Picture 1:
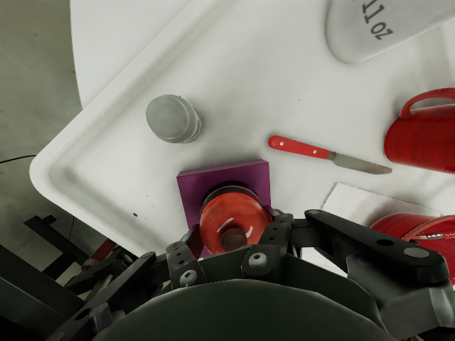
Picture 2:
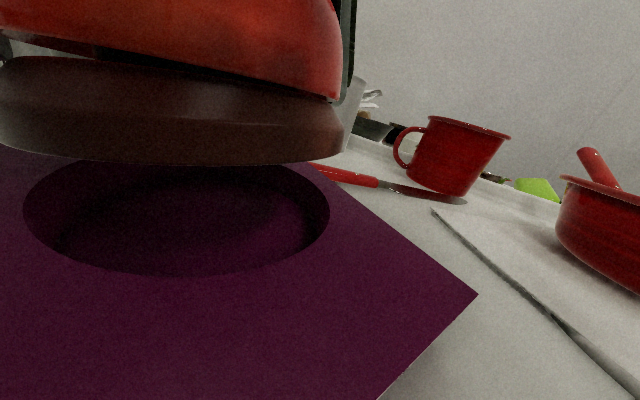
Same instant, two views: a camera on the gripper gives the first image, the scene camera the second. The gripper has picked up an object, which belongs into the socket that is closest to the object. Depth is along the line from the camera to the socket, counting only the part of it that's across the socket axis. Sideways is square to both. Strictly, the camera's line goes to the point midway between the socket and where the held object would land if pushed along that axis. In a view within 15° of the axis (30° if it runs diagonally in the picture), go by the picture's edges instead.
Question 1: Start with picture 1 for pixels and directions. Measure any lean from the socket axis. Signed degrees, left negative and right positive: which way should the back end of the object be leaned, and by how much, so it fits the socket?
+5°

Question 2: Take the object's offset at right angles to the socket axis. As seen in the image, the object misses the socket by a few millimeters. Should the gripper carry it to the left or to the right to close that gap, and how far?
To the right, 1 mm

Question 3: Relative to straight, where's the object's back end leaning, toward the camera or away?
It's leaning toward the camera.

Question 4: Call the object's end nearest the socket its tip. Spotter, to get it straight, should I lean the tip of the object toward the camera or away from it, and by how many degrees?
Toward the camera, 9°

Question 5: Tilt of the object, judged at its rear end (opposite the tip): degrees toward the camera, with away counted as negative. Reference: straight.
9°
